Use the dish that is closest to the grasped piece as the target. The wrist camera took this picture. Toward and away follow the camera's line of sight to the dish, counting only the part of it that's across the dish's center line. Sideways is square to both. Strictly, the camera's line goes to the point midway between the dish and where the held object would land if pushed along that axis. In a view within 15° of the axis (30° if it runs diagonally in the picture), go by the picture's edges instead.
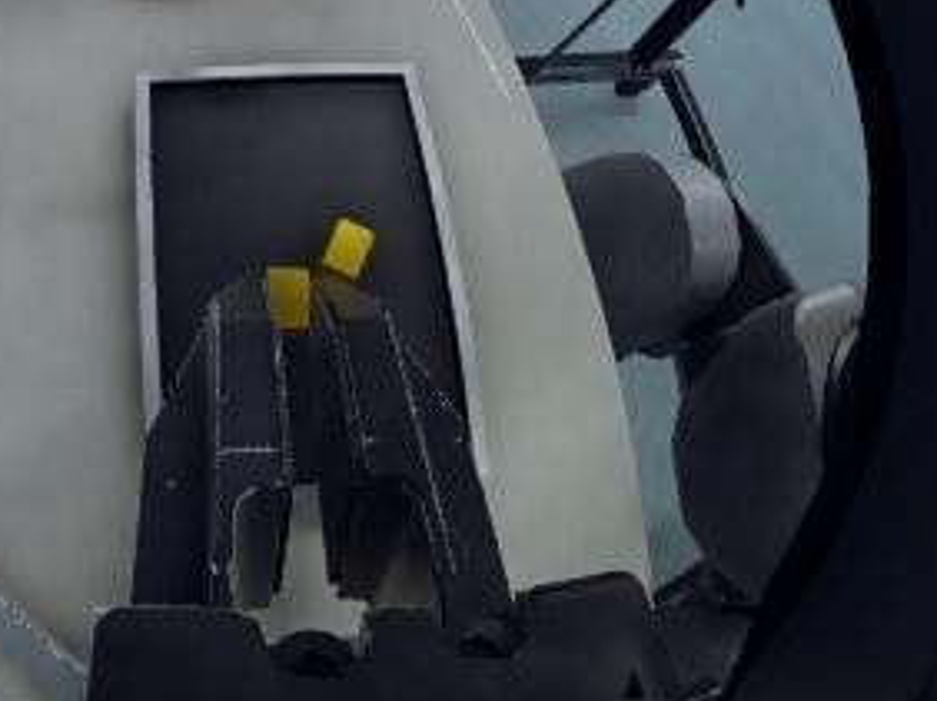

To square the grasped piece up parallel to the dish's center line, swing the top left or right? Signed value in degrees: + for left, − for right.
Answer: 0
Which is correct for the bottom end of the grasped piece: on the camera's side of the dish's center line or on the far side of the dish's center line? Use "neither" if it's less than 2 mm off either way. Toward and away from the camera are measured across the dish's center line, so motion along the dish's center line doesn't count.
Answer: camera's side
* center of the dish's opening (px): [304, 257]
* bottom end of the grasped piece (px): [285, 307]
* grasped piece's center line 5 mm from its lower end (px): [287, 302]
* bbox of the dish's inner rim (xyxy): [146, 72, 476, 497]
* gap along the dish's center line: 5.4 mm
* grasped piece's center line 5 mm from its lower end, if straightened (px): [288, 299]
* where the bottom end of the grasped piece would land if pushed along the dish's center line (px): [281, 314]
